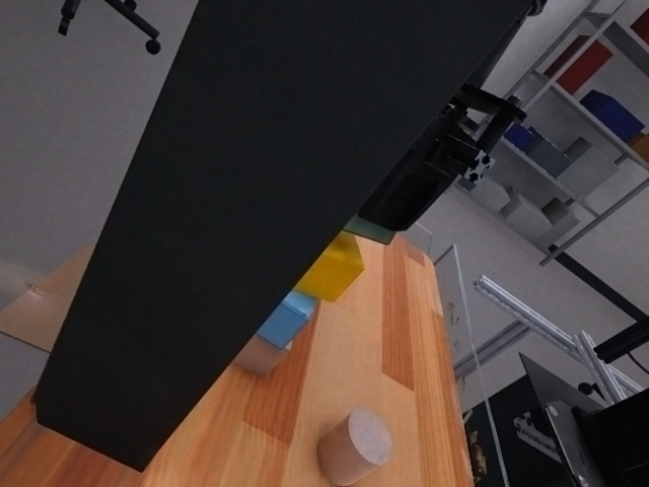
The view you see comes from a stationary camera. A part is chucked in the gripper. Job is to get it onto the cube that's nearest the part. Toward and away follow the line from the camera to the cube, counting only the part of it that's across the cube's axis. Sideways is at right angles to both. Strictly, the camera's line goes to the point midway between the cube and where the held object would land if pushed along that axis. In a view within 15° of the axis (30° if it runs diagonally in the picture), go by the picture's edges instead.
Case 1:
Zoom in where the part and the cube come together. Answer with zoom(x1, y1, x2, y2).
zoom(290, 170, 420, 300)
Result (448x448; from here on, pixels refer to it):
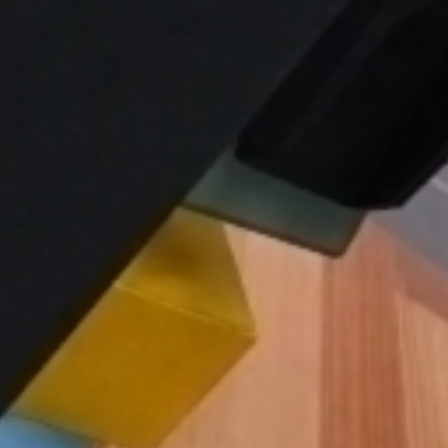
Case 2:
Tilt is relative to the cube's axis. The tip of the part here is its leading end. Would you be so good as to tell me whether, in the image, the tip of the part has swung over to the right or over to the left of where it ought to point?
It has swung 13° over to the right.
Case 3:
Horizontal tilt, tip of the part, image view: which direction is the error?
Right
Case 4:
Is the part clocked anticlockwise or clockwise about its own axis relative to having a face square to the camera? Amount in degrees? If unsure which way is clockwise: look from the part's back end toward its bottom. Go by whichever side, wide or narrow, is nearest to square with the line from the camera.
Anticlockwise, 28°
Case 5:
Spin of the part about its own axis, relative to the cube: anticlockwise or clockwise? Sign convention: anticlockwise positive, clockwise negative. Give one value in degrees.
-3
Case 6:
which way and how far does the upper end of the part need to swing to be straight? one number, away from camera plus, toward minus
-9°
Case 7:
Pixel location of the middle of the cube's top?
(169, 243)
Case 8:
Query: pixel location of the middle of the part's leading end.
(220, 189)
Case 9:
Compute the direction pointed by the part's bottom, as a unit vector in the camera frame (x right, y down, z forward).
[-0.42, 0.84, 0.34]
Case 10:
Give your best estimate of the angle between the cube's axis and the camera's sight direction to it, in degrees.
62°
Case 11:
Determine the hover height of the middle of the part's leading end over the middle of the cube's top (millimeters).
11.1 mm
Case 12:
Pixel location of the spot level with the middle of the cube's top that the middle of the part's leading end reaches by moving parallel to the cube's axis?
(176, 241)
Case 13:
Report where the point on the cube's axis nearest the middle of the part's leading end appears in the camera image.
(214, 191)
